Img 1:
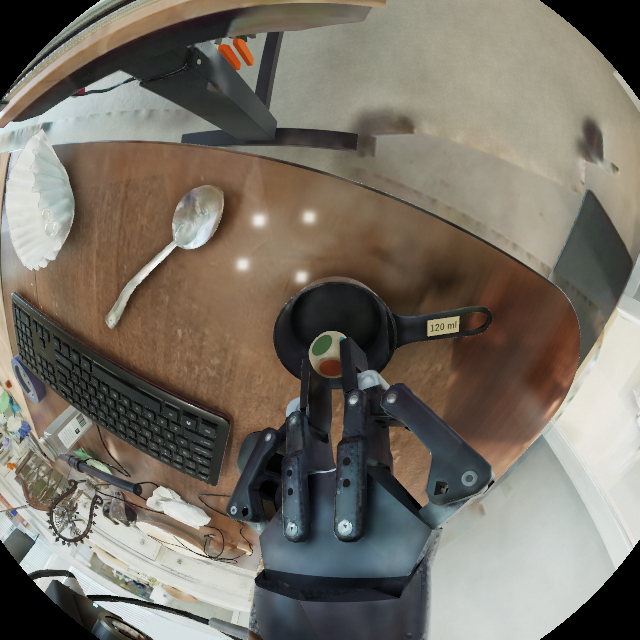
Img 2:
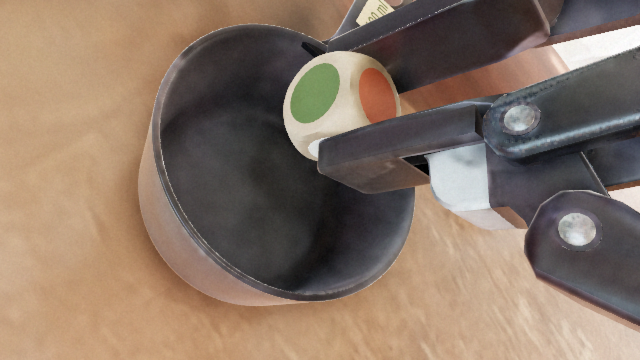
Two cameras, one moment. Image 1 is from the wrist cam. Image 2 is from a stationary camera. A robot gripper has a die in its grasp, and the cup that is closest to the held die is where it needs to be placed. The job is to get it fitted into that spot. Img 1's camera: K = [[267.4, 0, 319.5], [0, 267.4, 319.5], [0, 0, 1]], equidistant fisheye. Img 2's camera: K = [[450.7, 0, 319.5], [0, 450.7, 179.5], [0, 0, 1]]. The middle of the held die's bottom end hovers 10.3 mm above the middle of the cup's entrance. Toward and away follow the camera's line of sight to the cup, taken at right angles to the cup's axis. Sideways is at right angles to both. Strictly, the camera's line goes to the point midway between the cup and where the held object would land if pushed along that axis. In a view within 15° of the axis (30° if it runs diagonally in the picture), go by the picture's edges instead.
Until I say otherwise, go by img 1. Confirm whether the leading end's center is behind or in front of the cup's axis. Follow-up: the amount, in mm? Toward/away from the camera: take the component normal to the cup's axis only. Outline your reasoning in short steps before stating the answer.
Img 1: leading end at (332, 342), cup at (334, 340)
Img 2: leading end at (310, 122), cup at (304, 147)
Let g be the gap along the axis, d the offset away from img 1's camera, and s the offset to the right in img 1
s ≈ -1.6 mm
In img 1 it looks 1.1 mm out along the axis: 0.45 g + 0.89 d + 0.01 s = 1.1
In img 2 it looks 5.6 mm out along the axis: 0.67 g + 0.05 d + 0.74 s = 5.6
Solving: g = 10.4 mm, d = -4.0 mm
Final answer: 4.0 mm in front

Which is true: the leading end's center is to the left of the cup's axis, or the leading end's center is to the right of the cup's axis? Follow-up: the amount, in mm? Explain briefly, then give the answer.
Leading end at (332, 342), cup at (334, 340)
Gap along the axis ≈ 10.3 mm
Pushed straight in, it lands at (332, 335)
Its miss has a component of 2.3 px to the left
Scale that way ≈ 1.48 px/mm
Offset = 2.3 / 1.48 = 1.6 mm
Final answer: 1.6 mm left

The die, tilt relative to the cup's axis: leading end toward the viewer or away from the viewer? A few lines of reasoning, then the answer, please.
If it were straight, the die would be seen about 27° from end-on
It's seen about 46° from end-on
Its rear end leans 46 - 27 = 19° away from the viewer, so its leading end points toward the viewer
Final answer: toward
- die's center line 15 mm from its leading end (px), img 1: (331, 360)
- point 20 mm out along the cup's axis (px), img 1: (333, 355)
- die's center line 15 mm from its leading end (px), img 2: (356, 106)
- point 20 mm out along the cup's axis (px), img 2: (345, 112)
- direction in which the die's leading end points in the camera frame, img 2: [-0.74, 0.16, 0.65]
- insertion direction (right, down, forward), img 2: [-0.54, 0.39, 0.75]
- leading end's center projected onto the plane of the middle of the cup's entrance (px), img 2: (291, 140)
